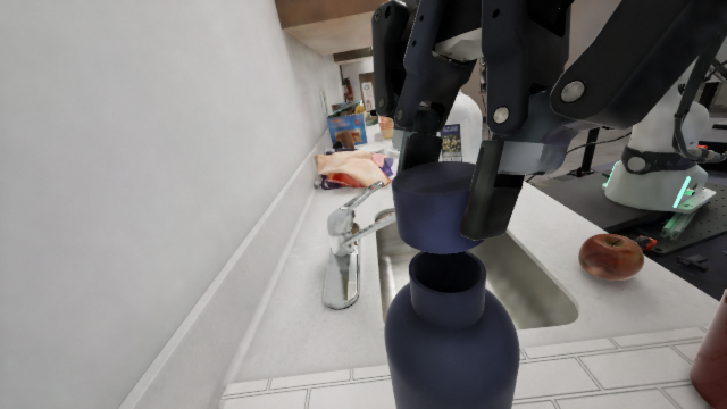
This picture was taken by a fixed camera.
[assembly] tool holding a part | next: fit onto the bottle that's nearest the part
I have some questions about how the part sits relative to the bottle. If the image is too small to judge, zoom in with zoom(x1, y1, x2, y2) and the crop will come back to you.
zoom(380, 130, 560, 310)
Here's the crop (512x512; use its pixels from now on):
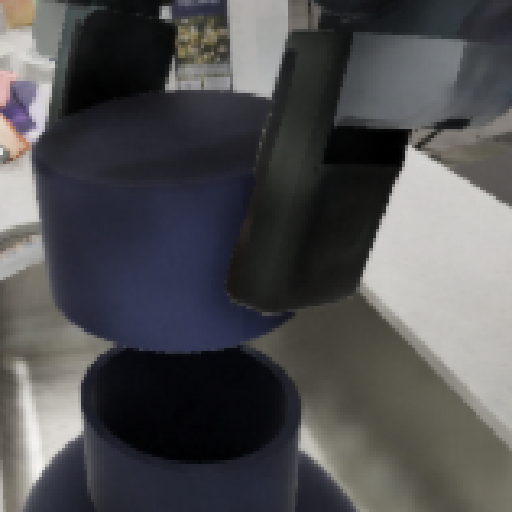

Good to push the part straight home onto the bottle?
Not yet. Move the part 2 mm right and 7 mm toward the camera. Then push it straight on.

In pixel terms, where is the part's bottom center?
(173, 278)

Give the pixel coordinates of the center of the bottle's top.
(186, 393)

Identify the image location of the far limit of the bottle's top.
(184, 330)

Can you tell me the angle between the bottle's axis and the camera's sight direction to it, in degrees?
50°

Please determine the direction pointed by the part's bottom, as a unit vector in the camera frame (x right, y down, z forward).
[0.18, 0.89, 0.43]

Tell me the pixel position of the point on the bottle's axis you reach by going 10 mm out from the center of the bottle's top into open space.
(185, 346)

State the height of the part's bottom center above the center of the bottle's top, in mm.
19 mm
